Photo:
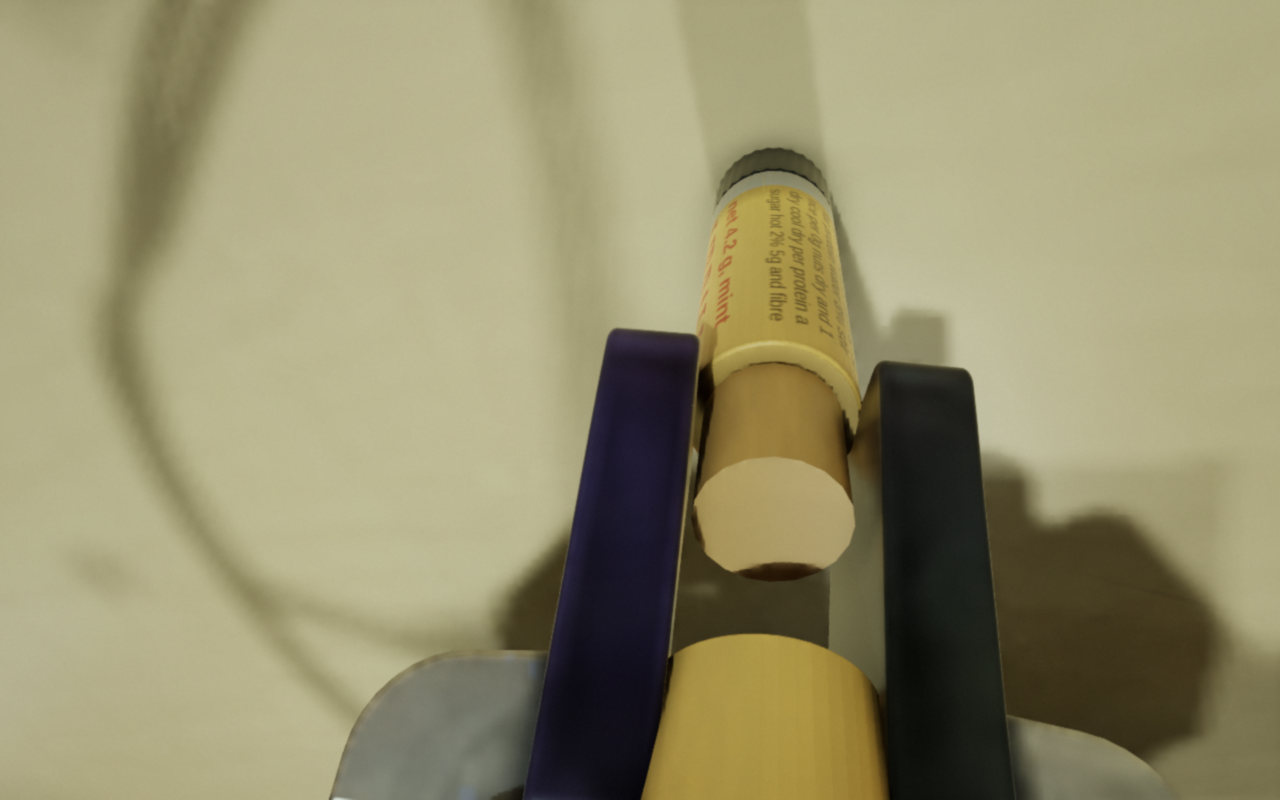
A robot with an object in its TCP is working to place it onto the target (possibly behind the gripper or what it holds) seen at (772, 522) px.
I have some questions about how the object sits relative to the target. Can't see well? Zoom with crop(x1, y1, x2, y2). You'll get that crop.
crop(450, 270, 980, 800)
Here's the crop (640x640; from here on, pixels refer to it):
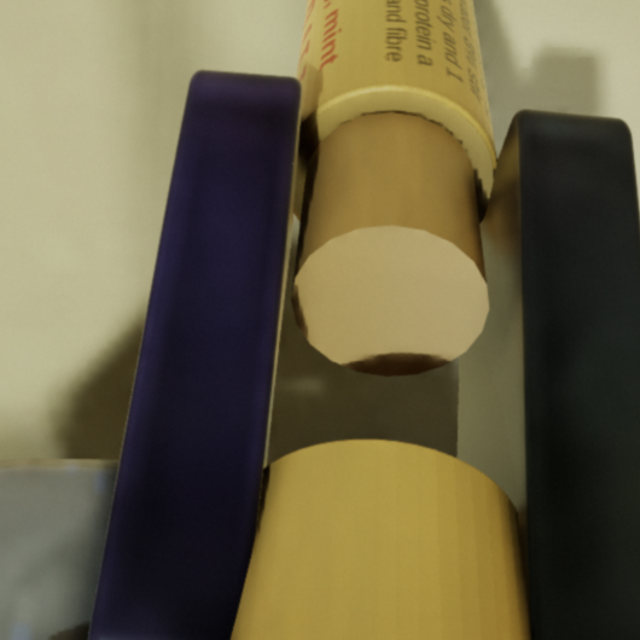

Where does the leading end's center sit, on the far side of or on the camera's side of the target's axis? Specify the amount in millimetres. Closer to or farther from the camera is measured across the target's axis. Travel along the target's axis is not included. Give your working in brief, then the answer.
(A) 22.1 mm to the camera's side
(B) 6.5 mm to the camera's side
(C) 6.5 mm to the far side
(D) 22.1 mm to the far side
Leading end at (376, 527), target at (388, 304)
Gap along the axis ≈ 11.0 mm
Pushed straight on, it lands at (378, 383)
Its miss has a component of 79.4 px away from the camera
Scale that way ≈ 12.31 px/mm
Offset = 79.4 / 12.31 = 6.5 mm
=> C

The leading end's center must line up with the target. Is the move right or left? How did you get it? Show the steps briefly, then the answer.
Leading end at (376, 527), target at (388, 304)
Gap along the axis ≈ 11.0 mm
Pushed straight on, it lands at (378, 383)
Its miss has a component of 10.0 px left
Scale that way ≈ 16.55 px/mm
Offset = 10.0 / 16.55 = 0.6 mm
=> Right

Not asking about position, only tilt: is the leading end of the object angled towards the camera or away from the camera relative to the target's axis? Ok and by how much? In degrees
Towards, 3°

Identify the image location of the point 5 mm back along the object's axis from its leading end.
(374, 612)

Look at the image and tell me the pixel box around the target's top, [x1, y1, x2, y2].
[292, 226, 486, 374]

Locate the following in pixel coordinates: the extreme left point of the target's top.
(291, 302)

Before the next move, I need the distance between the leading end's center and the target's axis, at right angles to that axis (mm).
6.5 mm
